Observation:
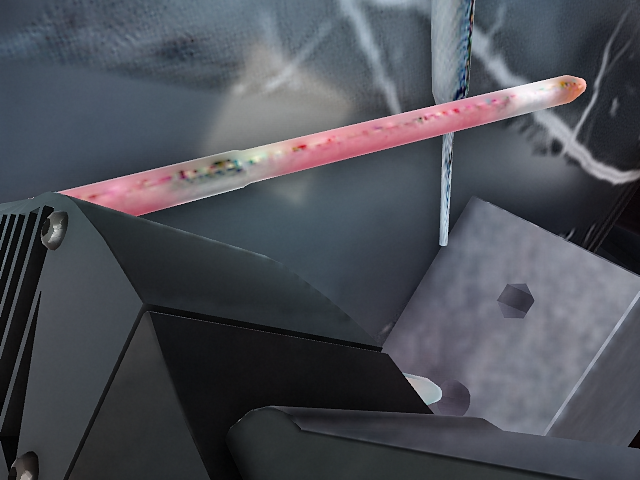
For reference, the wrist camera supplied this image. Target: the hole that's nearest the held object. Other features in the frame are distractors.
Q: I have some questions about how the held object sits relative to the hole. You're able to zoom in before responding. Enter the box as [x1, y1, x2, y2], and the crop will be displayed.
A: [390, 330, 490, 430]
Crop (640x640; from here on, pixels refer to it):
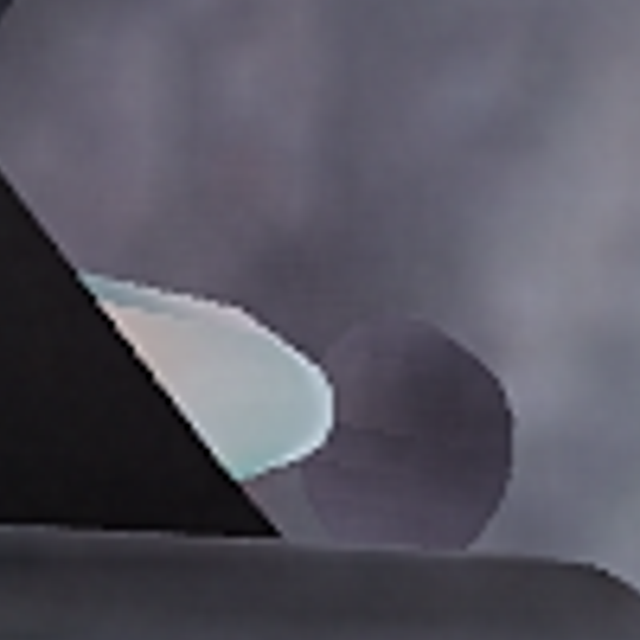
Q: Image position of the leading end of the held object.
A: (297, 408)
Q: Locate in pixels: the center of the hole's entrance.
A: (403, 439)
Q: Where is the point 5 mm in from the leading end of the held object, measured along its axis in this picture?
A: (218, 392)
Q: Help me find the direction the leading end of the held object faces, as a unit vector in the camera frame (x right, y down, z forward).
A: [0.78, 0.29, 0.55]
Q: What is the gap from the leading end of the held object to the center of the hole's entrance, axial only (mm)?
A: 4.5
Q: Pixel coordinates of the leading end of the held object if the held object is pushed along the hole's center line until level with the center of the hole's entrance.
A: (359, 420)
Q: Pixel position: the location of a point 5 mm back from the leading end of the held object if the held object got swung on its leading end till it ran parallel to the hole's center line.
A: (225, 394)
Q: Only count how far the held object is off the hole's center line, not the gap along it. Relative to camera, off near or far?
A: Far
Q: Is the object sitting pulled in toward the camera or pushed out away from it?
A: Pushed out away from the camera, 2.4 mm.
